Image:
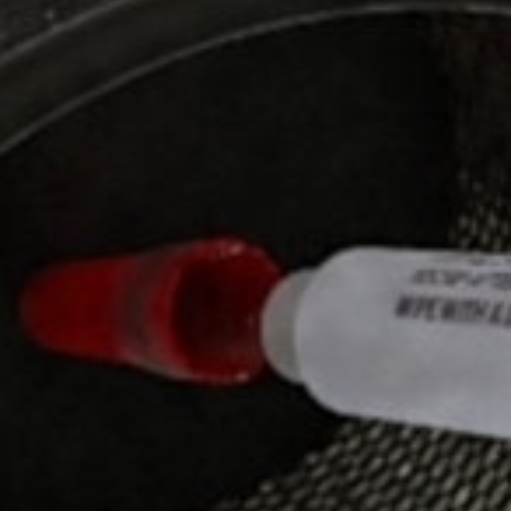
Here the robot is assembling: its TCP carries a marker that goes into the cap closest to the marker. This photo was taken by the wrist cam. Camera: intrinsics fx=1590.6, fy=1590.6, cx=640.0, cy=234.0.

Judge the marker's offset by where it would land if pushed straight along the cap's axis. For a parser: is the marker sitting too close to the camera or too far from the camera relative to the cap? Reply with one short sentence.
It is too close to the camera.
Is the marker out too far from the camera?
No
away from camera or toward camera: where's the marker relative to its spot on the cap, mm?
toward camera, 6 mm
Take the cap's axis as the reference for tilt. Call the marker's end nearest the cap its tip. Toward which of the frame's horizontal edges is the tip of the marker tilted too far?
Toward the top edge
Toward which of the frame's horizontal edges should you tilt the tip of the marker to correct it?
Toward the bottom edge
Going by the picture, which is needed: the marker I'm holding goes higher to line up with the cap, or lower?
higher
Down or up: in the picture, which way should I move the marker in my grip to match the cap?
up
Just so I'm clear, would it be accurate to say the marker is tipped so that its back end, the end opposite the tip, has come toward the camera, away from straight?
No
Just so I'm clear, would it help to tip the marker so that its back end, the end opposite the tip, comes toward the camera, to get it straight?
Yes
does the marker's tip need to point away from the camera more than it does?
yes
